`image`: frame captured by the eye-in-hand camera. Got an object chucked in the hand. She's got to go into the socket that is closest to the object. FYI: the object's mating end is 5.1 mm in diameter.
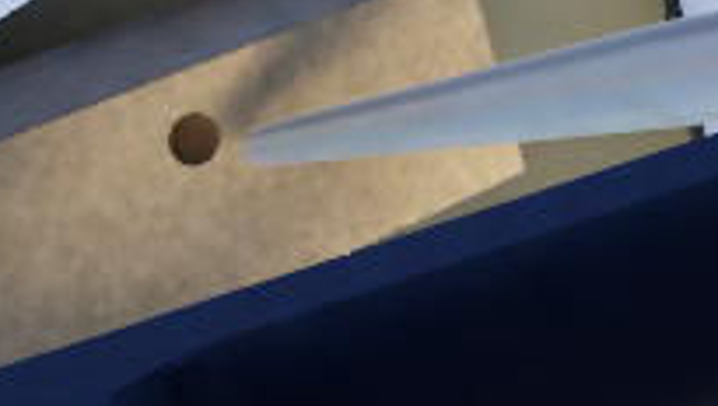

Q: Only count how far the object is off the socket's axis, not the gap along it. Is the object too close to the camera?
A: Yes.

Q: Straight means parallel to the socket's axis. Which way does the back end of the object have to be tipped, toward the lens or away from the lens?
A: Away from the lens

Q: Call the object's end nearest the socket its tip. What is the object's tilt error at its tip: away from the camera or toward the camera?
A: The tip is off by 4° away from the camera.
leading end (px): (253,147)
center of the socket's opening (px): (194,139)
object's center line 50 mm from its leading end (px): (514,102)
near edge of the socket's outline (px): (169,133)
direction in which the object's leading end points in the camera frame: [-0.58, 0.13, 0.80]
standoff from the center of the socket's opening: 19.8 mm
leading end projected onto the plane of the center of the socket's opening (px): (173,129)
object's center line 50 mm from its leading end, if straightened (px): (529,209)
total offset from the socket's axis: 2.6 mm
